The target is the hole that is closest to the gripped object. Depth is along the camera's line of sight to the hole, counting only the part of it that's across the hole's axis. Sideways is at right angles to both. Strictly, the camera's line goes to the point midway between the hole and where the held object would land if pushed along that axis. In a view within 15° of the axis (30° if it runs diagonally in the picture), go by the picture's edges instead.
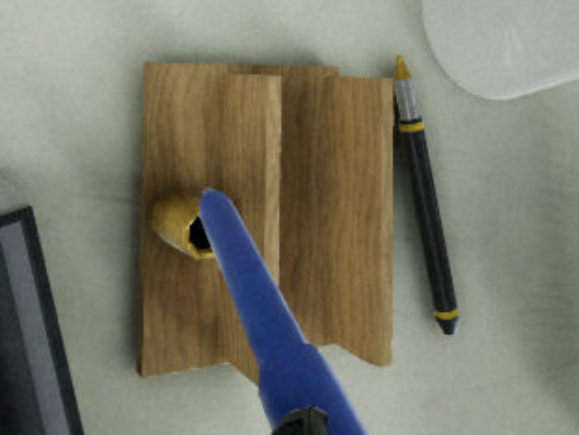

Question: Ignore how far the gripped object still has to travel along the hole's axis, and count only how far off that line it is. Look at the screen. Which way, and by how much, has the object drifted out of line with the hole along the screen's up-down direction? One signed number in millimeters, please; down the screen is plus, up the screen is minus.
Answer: -12.2 mm
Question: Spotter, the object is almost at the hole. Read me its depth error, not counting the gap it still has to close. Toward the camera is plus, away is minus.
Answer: +7.7 mm
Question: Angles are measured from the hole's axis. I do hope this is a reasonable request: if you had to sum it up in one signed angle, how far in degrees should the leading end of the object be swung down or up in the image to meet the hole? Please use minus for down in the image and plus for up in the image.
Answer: -16°
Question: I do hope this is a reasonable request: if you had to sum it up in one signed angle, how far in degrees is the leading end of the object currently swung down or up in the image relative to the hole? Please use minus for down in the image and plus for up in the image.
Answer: +16°
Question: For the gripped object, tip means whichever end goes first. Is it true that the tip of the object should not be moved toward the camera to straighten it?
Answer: No
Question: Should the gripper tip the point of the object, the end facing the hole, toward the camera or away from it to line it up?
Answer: Toward the camera
